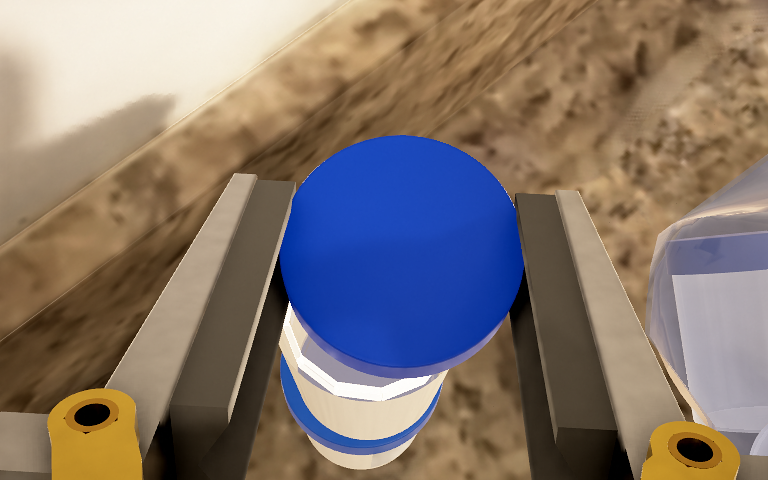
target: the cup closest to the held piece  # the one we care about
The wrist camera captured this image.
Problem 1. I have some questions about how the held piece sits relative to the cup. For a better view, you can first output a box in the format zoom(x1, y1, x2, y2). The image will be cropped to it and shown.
zoom(230, 70, 640, 480)
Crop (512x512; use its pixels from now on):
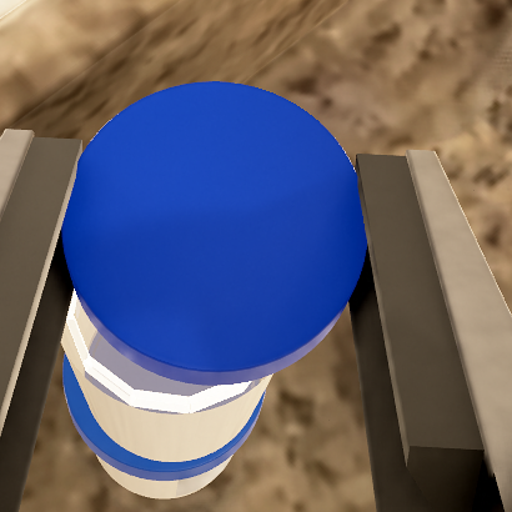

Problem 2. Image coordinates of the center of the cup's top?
[175, 294]

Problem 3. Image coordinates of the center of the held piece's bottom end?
[213, 240]

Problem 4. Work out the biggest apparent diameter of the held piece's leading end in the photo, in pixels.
292 px

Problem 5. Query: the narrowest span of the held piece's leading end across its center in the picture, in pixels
277 px

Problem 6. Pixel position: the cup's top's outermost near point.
[166, 403]

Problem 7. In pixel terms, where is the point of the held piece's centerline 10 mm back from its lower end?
[215, 219]

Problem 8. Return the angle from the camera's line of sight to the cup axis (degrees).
19 deg

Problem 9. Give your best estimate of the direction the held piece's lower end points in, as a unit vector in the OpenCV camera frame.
[-0.01, 0.32, 0.95]

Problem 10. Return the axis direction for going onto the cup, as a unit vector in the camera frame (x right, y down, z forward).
[-0.03, 0.39, 0.92]

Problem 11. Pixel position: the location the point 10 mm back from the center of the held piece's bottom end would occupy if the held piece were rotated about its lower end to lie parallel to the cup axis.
[216, 215]

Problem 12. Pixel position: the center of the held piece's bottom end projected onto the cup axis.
[178, 239]

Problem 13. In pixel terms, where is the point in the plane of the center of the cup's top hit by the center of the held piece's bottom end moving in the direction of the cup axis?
[206, 295]

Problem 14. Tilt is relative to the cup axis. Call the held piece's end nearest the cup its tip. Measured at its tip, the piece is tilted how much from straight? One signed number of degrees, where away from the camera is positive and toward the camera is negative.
+4°

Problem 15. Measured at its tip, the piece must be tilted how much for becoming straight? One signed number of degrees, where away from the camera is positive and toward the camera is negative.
-4°

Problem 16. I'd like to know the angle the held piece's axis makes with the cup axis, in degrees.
4 deg

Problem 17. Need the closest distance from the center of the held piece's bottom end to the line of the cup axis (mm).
5.4 mm
